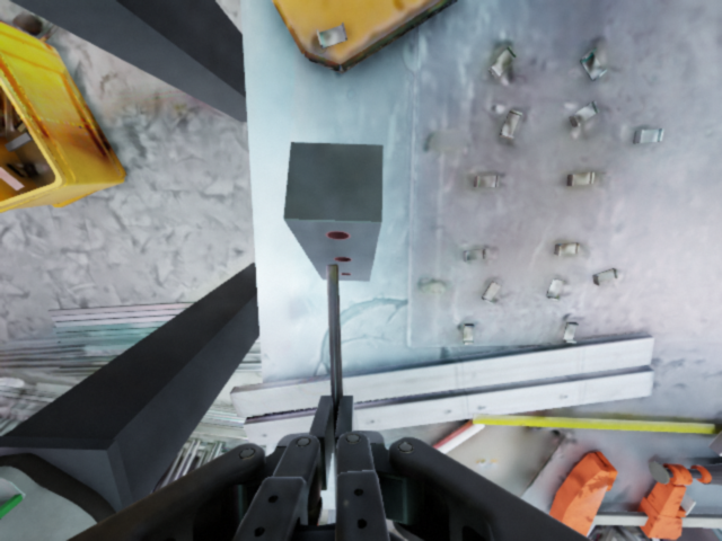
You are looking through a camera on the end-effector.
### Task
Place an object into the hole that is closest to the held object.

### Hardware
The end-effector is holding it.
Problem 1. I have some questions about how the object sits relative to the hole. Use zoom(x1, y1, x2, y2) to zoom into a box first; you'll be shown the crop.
zoom(280, 200, 400, 320)
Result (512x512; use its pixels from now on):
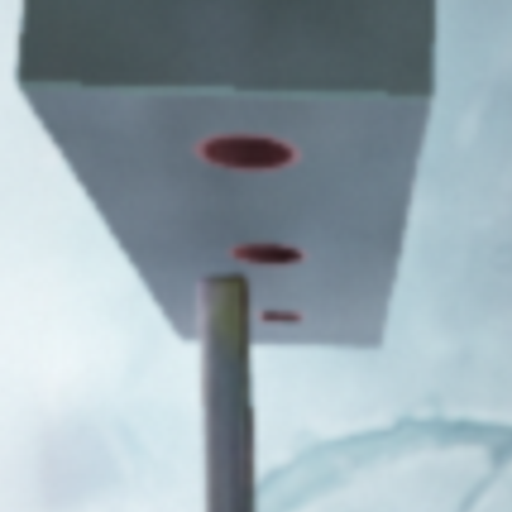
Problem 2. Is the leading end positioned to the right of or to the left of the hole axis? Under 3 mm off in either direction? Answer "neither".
left
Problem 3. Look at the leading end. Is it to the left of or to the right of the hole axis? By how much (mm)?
left, 5 mm
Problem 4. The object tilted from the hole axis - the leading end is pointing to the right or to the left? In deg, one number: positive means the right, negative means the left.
-5
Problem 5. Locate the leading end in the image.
[222, 275]
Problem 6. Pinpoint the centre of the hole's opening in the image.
[267, 254]
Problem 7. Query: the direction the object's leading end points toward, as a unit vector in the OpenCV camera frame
[-0.03, -1.00, -0.03]
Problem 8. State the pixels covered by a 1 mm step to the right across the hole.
8.4
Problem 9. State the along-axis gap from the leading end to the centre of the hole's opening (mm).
3 mm
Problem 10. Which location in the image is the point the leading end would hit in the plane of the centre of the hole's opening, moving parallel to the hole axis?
[223, 251]
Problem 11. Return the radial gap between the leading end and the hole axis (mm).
5 mm
